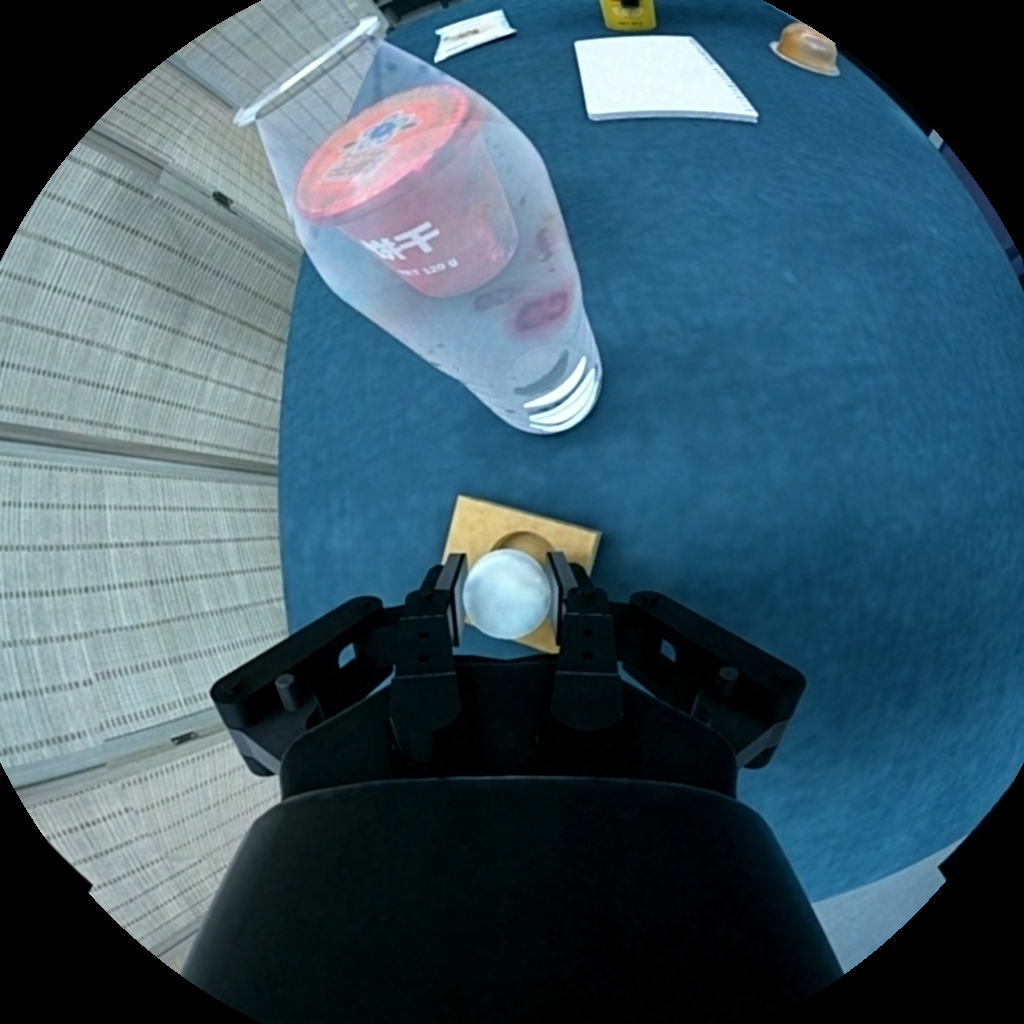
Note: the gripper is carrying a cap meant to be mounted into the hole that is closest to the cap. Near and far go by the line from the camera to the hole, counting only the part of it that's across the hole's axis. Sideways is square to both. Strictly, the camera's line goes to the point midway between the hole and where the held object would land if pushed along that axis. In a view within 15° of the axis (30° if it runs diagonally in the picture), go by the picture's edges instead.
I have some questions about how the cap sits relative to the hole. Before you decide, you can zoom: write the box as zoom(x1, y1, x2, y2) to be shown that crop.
zoom(420, 510, 590, 680)
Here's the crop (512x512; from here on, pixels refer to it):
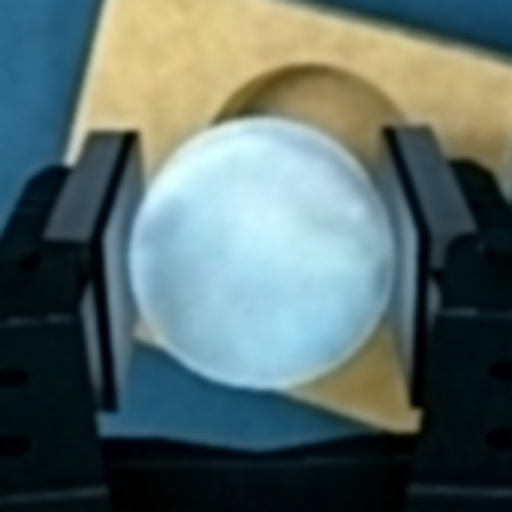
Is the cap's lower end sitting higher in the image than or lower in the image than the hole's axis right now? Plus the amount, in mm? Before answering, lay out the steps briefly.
Leading end at x=261, y=238, hole at x=308, y=178
Gap along the axis ≈ 30.2 mm
Pushed straight in, it lands at x=320, y=209
Its miss has a component of 32.7 px down in the image
Scale that way ≈ 6.27 px/mm
Offset = 32.7 / 6.27 = 5.2 mm
Answer: lower, 5.2 mm
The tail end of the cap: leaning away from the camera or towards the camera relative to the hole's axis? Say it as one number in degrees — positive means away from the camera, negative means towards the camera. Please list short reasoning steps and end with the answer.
Leading end at x=261, y=238
10 mm back along its center line: x=262, y=251
If it were straight, that would be at x=237, y=250
The difference has a component of 20.4 px towards the camera
At about 7.38 px/mm, that's 20.4 / 7.38 = 2.8 mm
Its tail end leans asin(2.8 / 10) = 16° that way, so its leading end points away from the camera
Answer: -16
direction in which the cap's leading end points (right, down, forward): [-0.01, 0.03, 1.00]
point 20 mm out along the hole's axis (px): x=270, y=193
